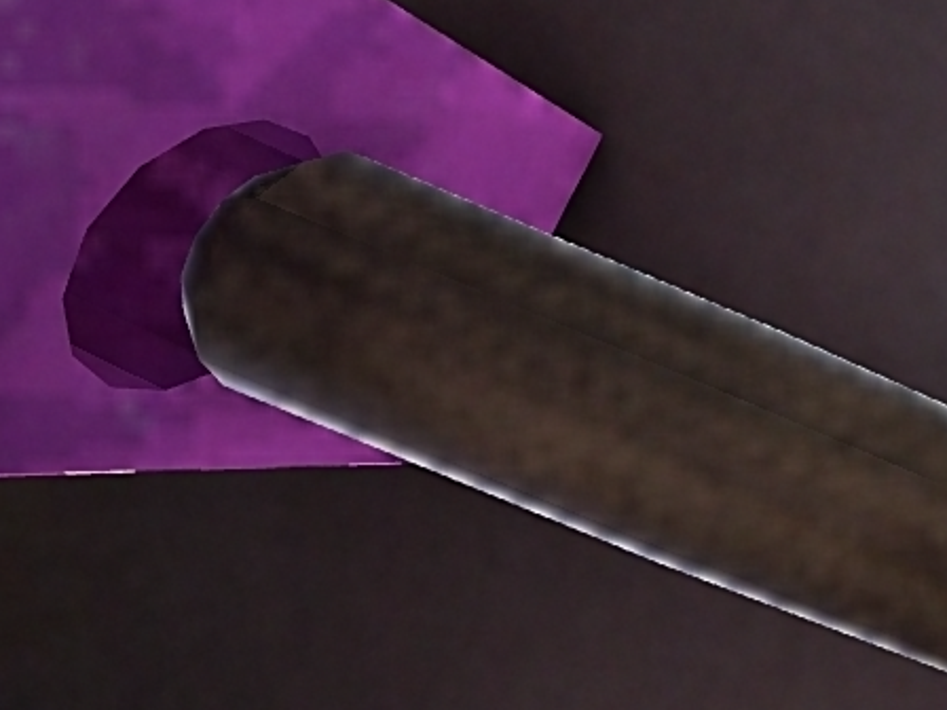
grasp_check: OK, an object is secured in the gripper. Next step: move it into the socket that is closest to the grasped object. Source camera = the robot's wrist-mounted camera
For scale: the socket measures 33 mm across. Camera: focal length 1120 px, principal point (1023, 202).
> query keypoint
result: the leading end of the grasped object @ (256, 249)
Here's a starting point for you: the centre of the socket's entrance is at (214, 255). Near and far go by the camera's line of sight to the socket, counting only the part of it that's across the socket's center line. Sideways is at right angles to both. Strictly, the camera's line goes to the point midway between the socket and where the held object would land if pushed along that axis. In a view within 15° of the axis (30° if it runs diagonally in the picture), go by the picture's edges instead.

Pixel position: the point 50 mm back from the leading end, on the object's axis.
(656, 415)
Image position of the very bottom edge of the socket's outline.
(118, 389)
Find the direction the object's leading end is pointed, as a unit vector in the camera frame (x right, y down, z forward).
[-0.93, -0.37, 0.05]
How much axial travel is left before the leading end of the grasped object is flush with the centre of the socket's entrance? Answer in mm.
3 mm
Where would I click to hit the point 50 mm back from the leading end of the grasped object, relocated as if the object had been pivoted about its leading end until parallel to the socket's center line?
(637, 426)
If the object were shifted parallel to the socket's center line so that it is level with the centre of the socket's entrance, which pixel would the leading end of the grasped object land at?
(237, 240)
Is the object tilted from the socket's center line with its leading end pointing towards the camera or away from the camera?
Towards
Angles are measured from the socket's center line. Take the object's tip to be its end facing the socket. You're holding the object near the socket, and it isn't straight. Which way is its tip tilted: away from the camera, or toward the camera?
toward
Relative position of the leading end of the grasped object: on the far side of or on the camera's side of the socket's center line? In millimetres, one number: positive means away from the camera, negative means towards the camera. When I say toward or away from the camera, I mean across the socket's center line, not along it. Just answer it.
+1
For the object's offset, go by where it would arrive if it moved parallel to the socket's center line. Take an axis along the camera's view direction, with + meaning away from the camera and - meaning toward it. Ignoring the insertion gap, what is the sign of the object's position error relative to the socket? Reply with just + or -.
+
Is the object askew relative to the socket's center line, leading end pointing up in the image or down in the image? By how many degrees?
Down, 2°
